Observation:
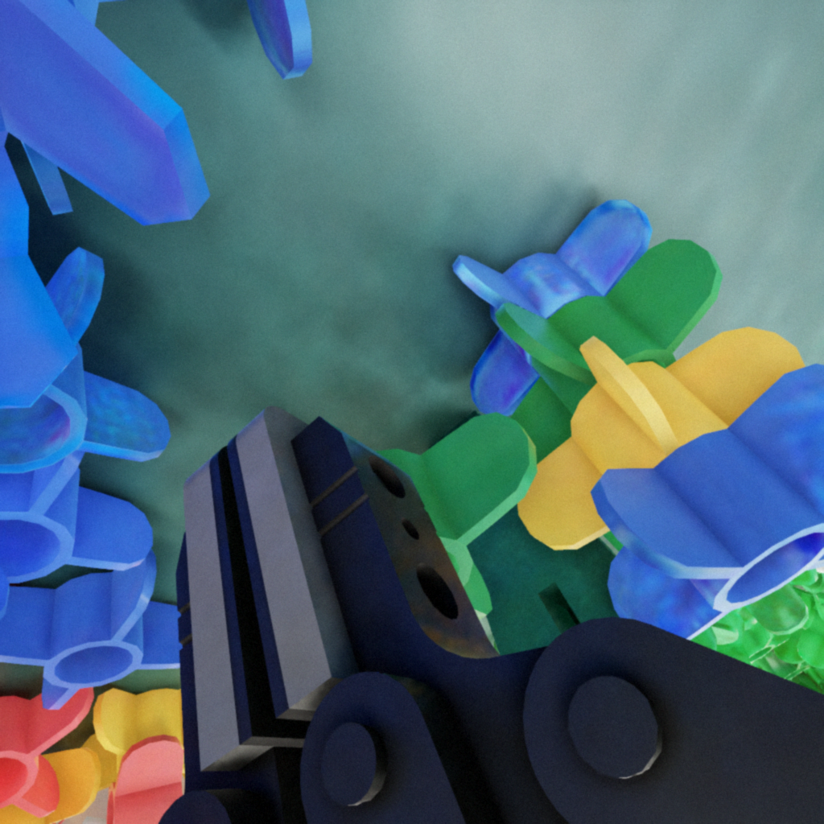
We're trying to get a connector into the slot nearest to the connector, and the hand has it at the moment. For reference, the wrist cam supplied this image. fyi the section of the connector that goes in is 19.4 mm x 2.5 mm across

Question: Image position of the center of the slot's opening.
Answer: [572, 632]
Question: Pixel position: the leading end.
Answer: [480, 587]
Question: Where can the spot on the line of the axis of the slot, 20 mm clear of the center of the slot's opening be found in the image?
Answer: [532, 613]
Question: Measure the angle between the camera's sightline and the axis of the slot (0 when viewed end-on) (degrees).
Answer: 22°
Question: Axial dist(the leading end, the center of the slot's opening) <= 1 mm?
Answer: no
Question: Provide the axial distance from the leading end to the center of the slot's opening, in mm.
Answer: 17.8 mm
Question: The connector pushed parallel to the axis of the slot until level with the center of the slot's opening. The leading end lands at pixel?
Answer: [518, 605]
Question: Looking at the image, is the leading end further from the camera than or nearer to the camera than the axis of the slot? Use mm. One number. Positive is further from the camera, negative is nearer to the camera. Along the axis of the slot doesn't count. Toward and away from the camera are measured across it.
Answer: 13.3
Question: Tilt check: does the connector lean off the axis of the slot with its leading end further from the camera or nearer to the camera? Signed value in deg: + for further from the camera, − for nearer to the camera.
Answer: -5
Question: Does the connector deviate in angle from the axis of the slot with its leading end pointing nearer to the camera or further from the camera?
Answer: nearer
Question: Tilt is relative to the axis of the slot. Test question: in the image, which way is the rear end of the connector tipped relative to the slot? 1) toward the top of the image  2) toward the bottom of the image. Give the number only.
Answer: 1
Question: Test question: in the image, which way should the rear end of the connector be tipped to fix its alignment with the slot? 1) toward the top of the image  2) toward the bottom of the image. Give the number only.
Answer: 2
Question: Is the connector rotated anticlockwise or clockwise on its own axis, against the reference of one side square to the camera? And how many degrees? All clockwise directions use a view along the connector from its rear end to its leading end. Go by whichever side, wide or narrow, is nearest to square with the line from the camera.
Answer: clockwise, 31°
